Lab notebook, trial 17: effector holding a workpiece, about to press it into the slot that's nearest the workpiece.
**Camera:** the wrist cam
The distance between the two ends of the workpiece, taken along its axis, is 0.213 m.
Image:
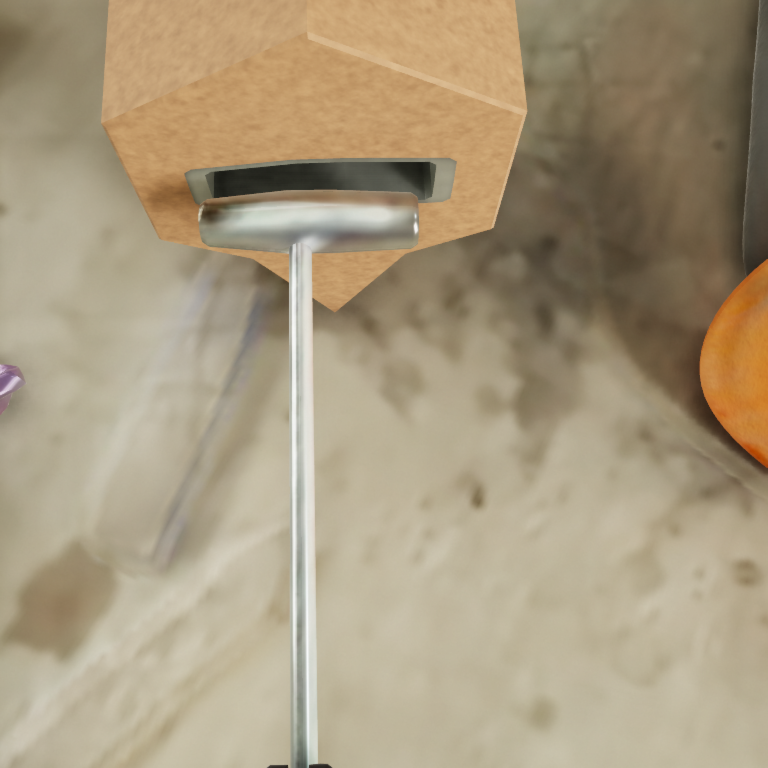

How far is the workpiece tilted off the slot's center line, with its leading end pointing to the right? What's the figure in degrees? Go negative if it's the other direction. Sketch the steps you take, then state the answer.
Leading end at [310, 193]
50 mm back along its center line: [314, 466]
If it were straight, that would be at [316, 467]
The difference has a component of 1.3 px to the left
At about 6.22 px/mm, that's 1.3 / 6.22 = 0.2 mm
Its back end leans asin(0.2 / 50) = 0° that way
So: 0

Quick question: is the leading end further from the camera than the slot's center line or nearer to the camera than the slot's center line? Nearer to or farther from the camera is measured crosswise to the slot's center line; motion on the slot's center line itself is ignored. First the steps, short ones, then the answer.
Leading end at [310, 193], slot at [322, 184]
Gap along the axis ≈ 4.5 mm
Pushed straight in, it lands at [309, 171]
Its miss has a component of 13.2 px nearer to the camera
Scale that way ≈ 2.91 px/mm
Offset = 13.2 / 2.91 = 4.5 mm
So: Nearer

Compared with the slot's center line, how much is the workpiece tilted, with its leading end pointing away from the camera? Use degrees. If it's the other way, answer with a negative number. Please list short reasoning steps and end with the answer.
Leading end at [310, 193]
50 mm back along its center line: [314, 466]
If it were straight, that would be at [316, 467]
The difference has a component of 0.7 px nearer to the camera
At about 1.32 px/mm, that's 0.7 / 1.32 = 0.5 mm
Its back end leans asin(0.5 / 50) = 1° that way, so its leading end points further from the camera
So: 1

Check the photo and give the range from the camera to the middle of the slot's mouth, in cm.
16.4 cm

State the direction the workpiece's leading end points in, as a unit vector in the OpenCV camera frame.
[-0.04, -0.95, 0.31]
